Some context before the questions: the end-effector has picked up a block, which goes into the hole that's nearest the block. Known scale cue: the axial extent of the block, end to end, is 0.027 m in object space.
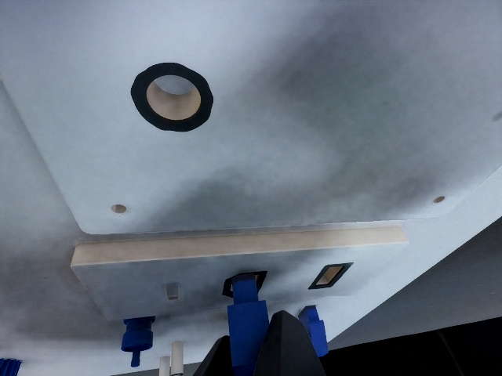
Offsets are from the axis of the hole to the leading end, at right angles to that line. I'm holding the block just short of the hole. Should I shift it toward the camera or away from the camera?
I should shift it away from the camera.
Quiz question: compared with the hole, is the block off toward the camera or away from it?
Toward it
